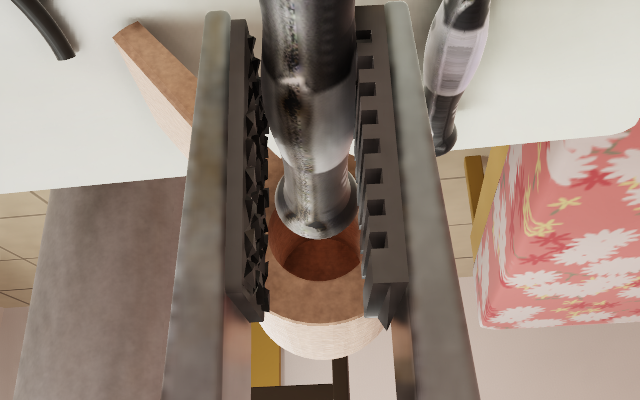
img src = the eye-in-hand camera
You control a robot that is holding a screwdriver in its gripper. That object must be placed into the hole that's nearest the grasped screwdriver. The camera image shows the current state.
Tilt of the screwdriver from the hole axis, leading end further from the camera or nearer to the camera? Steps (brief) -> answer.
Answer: If it were straight, the screwdriver would be seen about 24° from end-on
It's seen about 21° from end-on
Its back end leans 24 - 21 = 3° nearer to the camera, so its leading end points further from the camera
So: Further
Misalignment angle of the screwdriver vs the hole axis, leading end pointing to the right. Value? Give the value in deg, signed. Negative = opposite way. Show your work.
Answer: Leading end at [317, 202]
50 mm back along its center line: [311, 87]
If it were straight, that would be at [309, 73]
The difference has a component of 0.8 px to the right
At about 6.35 px/mm, that's 0.8 / 6.35 = 0.1 mm
Its back end leans asin(0.1 / 50) = 0° that way
So: 0
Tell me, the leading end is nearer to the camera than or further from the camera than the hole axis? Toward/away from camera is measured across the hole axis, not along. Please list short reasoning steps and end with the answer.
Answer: Leading end at [317, 202], hole at [319, 231]
Gap along the axis ≈ 0.8 mm
Pushed straight in, it lands at [317, 203]
Its miss has a component of 27.8 px further from the camera
Scale that way ≈ 3.93 px/mm
Offset = 27.8 / 3.93 = 7.1 mm
So: Further
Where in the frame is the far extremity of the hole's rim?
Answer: [316, 184]
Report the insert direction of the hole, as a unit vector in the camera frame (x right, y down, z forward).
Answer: [0.02, 0.41, 0.91]
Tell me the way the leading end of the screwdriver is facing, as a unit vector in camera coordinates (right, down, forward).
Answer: [0.02, 0.36, 0.93]
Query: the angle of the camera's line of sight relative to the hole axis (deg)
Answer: 21°
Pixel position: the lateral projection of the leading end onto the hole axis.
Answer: [319, 229]
